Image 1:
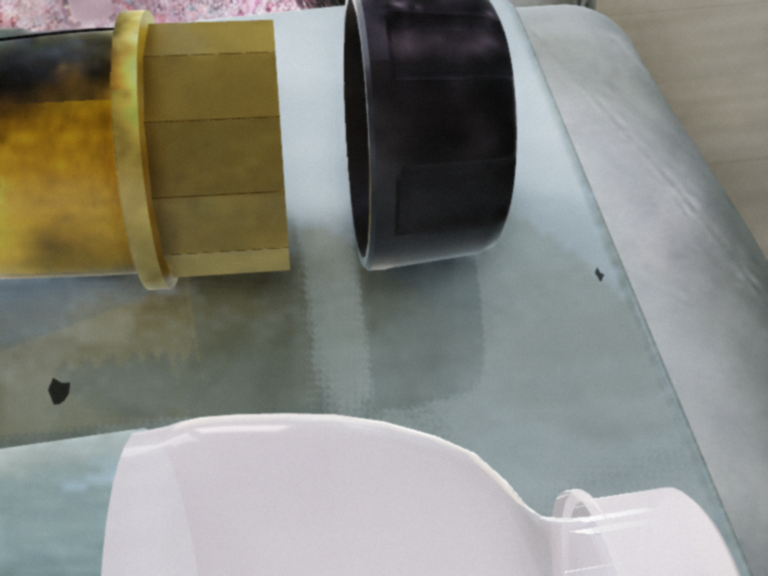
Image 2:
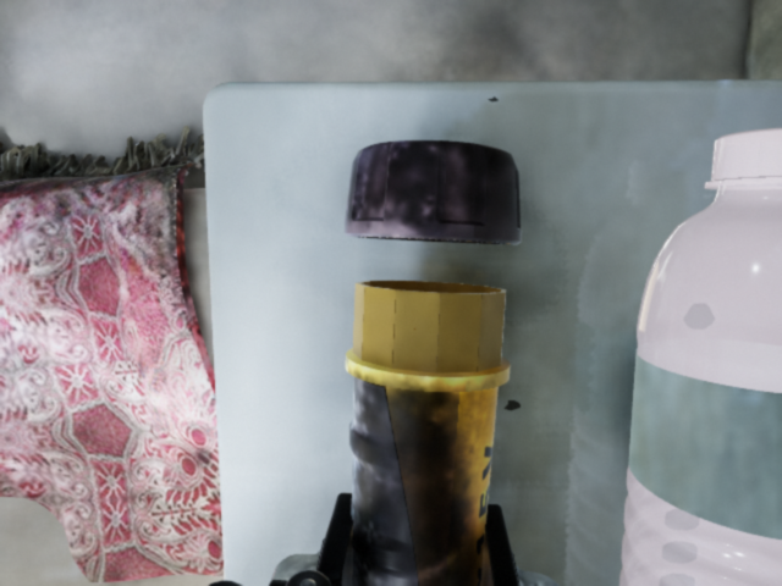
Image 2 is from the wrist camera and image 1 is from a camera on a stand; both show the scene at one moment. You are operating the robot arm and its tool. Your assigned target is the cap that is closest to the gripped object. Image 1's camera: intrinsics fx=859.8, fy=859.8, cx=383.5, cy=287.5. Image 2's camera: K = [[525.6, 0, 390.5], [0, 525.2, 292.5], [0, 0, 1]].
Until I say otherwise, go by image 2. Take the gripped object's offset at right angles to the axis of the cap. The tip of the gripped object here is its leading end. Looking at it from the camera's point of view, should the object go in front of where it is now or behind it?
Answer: front
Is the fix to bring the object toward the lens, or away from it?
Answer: Toward the lens, 2.2 mm.
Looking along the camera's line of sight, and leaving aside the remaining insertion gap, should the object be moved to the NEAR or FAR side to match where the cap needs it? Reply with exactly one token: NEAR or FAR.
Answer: NEAR
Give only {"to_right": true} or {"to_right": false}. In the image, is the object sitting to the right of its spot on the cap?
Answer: {"to_right": true}
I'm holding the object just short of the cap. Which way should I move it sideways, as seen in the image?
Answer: Left.
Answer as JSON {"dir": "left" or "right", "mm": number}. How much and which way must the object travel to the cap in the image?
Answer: {"dir": "left", "mm": 0.7}
